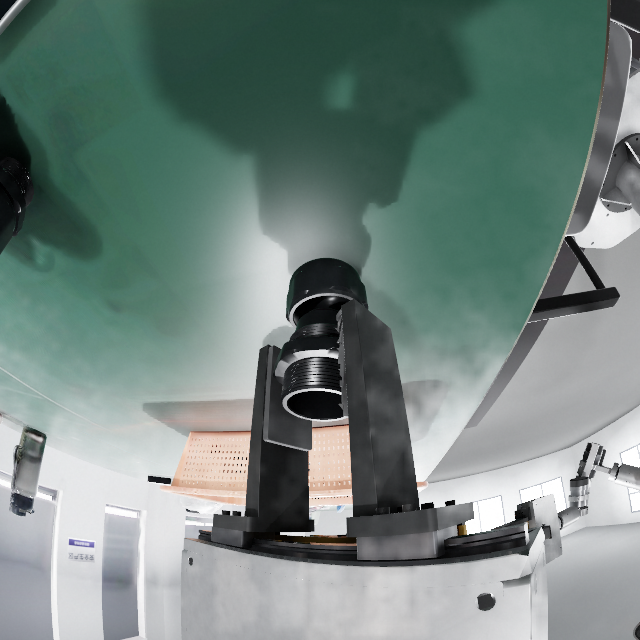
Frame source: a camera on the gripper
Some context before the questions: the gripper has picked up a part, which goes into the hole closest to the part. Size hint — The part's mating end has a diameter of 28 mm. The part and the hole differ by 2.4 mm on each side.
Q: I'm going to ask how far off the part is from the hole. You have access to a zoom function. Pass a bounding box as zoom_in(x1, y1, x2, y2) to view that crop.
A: zoom_in(240, 260, 410, 430)
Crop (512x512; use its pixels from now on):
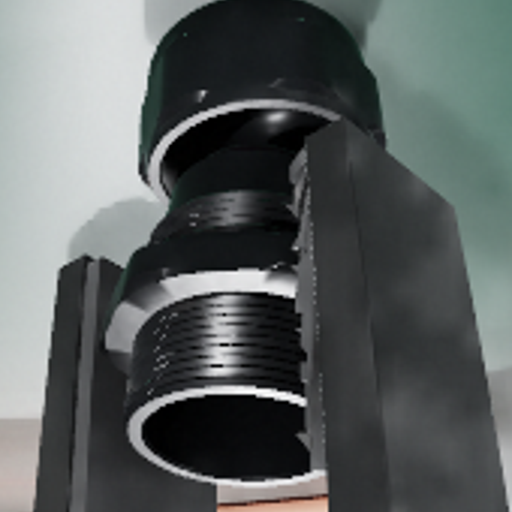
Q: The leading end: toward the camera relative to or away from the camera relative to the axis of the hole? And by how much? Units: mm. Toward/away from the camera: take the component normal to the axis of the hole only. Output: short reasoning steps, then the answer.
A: Leading end at (257, 185), hole at (262, 173)
Gap along the axis ≈ 2.5 mm
Pushed straight in, it lands at (257, 173)
Its miss has a component of 0.7 px toward the camera
Scale that way ≈ 3.6 px/mm
Offset = 0.7 / 3.6 = 0.2 mm
Answer: 0.2 mm toward
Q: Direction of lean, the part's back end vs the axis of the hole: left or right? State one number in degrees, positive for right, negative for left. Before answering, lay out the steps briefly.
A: Leading end at (257, 185)
30 mm back along its center line: (248, 344)
If it were straight, that would be at (266, 353)
The difference has a component of 17.7 px left
At about 6.92 px/mm, that's 17.7 / 6.92 = 2.6 mm
Its back end leans asin(2.6 / 30) = 5° that way, so its leading end points right
Answer: -5
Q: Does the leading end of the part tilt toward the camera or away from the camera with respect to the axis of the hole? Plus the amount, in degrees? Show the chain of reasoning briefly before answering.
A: Leading end at (257, 185)
30 mm back along its center line: (248, 344)
If it were straight, that would be at (266, 353)
The difference has a component of 8.7 px toward the camera
At about 2.99 px/mm, that's 8.7 / 2.99 = 2.9 mm
Its back end leans asin(2.9 / 30) = 6° that way, so its leading end points away from the camera
Answer: 6 deg away
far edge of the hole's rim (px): (265, 228)
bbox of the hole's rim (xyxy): [162, 109, 363, 228]
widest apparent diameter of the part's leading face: 138 px
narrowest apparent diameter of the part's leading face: 90 px
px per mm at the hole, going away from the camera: 3.6
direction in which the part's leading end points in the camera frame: [0.06, -0.75, 0.66]
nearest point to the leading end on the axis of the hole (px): (263, 186)
